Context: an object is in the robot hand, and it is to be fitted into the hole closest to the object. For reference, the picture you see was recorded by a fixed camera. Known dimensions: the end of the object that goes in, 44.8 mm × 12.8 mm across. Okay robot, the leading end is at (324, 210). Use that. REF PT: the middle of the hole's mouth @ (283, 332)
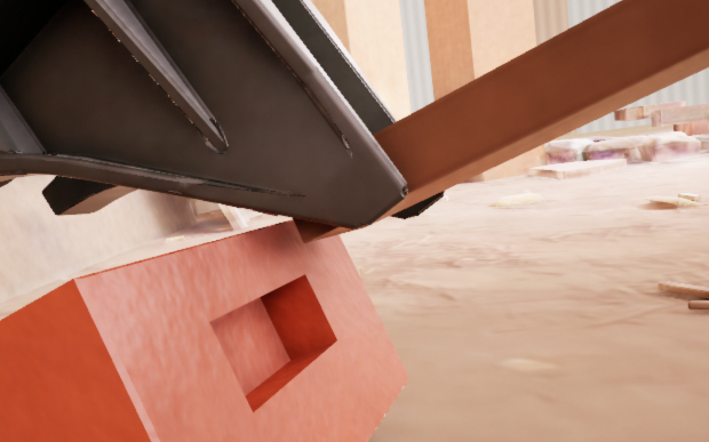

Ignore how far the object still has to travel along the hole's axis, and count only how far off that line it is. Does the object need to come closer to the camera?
Yes.

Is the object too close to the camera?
No.

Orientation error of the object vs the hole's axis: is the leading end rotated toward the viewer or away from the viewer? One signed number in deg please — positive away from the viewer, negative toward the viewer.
-1

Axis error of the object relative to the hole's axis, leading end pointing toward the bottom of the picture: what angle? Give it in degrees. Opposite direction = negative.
-1

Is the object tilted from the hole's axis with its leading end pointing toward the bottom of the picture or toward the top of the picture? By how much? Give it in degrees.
Up, 1 degree

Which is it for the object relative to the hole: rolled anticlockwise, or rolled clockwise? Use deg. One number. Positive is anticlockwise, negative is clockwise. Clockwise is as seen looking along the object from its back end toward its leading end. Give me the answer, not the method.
-2

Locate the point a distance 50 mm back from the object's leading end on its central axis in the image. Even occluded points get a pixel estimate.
(538, 104)

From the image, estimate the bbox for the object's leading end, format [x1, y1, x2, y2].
[277, 184, 360, 243]

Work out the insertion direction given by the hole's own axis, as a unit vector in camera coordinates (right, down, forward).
[-0.82, 0.41, 0.41]

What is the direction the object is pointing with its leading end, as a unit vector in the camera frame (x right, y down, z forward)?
[-0.83, 0.39, 0.39]

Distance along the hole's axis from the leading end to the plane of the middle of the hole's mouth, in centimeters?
1.17 cm

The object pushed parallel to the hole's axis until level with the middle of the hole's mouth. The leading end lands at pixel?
(282, 232)

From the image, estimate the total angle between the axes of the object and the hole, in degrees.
2 degrees
